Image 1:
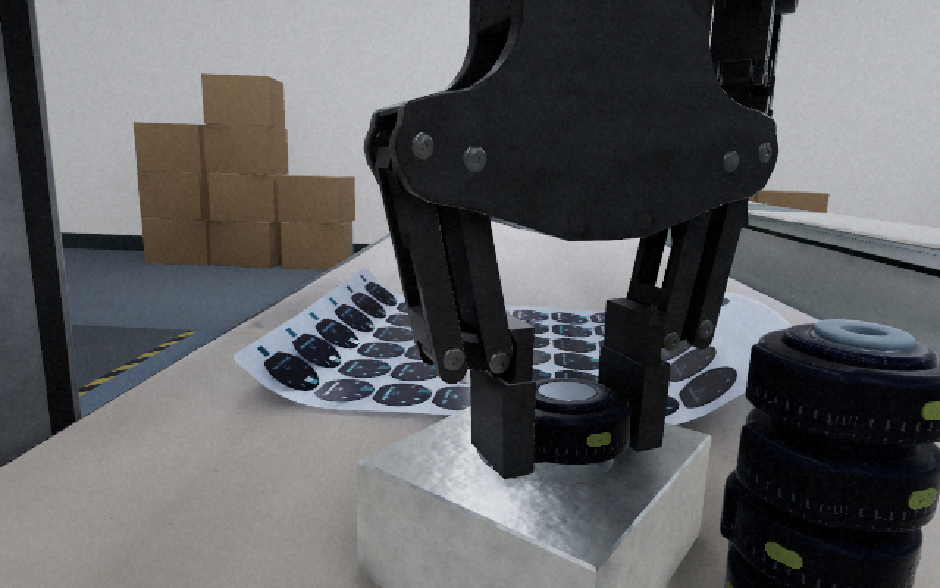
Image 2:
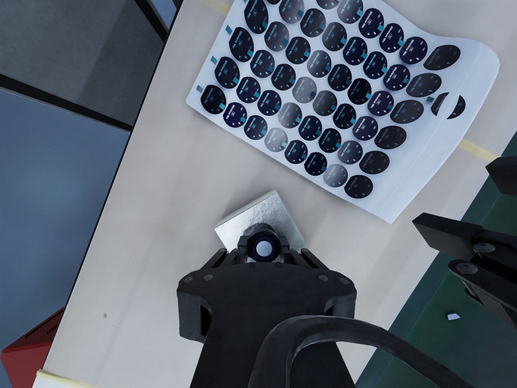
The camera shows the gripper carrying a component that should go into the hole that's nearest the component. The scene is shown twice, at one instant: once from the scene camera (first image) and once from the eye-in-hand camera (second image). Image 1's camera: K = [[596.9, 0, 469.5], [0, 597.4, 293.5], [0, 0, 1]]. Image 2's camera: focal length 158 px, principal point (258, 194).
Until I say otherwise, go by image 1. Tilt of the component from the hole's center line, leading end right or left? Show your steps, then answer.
Leading end at (563, 439)
10 mm back along its center line: (563, 399)
If it were straight, that would be at (565, 400)
The difference has a component of 2.2 px left
At about 4.26 px/mm, that's 2.2 / 4.26 = 0.5 mm
Its tail end leans asin(0.5 / 10) = 3° that way, so its leading end points right
Final answer: right
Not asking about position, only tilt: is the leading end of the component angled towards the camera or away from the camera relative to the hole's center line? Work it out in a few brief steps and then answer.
Leading end at (563, 439)
10 mm back along its center line: (563, 399)
If it were straight, that would be at (565, 400)
The difference has a component of 0.6 px away from the camera
At about 1.57 px/mm, that's 0.6 / 1.57 = 0.4 mm
Its tail end leans asin(0.4 / 10) = 2° that way, so its leading end points towards the camera
Final answer: towards
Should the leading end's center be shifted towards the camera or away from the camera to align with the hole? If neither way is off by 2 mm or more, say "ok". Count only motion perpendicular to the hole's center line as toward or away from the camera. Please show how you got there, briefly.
Image 1: leading end at (563, 439), hole at (544, 450)
Image 2: leading end at (262, 243), hole at (259, 238)
Let g be the gap along the axis, d the offset away from image 1's camera, and s the offset to the right in image 1
s ≈ 4.2 mm
In image 1 it looks 2.9 mm out along the axis: 0.9 g + 0.44 d - 0.01 s = 2.9
In image 2 it looks 4.5 mm out along the axis: 0.39 g - 0.75 d + 0.54 s = 4.5
Solving: g = 3.8 mm, d = -1.0 mm
Final answer: ok
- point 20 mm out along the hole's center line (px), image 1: (549, 372)
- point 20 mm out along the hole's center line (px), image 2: (260, 248)
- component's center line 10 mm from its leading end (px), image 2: (263, 247)
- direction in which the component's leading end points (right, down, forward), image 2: [0.00, -0.06, 1.00]
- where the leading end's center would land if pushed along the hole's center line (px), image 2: (262, 241)
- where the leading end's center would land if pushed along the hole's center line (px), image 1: (562, 454)
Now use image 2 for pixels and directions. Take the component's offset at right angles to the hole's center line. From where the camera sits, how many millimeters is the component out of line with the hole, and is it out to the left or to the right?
2.8 mm, to the right
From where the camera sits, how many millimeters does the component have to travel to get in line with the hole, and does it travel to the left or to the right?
2.8 mm, to the left
